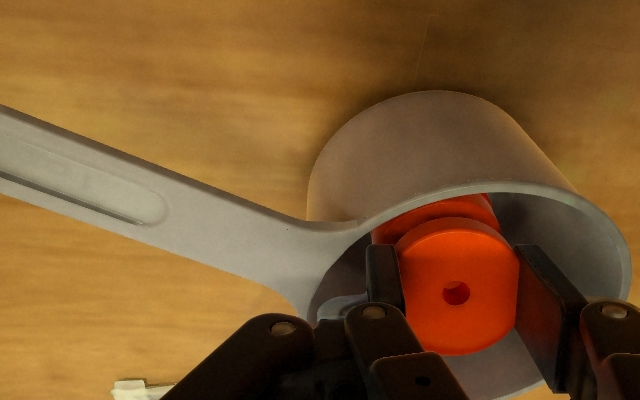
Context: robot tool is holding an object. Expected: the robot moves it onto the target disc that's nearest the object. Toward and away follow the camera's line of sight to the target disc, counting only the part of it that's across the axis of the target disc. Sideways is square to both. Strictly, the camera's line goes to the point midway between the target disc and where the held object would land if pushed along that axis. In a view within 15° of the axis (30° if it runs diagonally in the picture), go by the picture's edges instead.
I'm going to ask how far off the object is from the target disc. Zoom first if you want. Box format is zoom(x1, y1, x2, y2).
zoom(340, 120, 550, 330)
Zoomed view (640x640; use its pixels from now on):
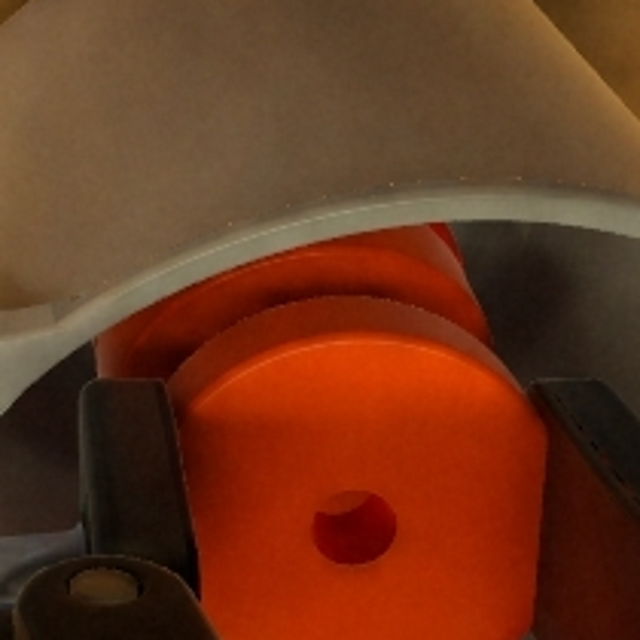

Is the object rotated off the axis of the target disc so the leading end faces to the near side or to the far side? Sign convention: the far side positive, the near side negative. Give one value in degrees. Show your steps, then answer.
If it were straight, the object would be seen about 48° from end-on
It's seen about 28° from end-on
Its tail end leans 48 - 28 = 20° to the near side, so its leading end points to the far side
Answer: 20
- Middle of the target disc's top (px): x=303, y=404
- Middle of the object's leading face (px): x=333, y=484
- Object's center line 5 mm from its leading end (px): x=342, y=509
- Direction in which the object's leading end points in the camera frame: [0.04, -0.32, 0.95]
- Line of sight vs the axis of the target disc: 45°
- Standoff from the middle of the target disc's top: 10.8 mm
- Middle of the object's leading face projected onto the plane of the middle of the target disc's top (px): x=305, y=403
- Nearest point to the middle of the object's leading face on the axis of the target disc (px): x=331, y=484
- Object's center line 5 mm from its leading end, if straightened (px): x=346, y=523
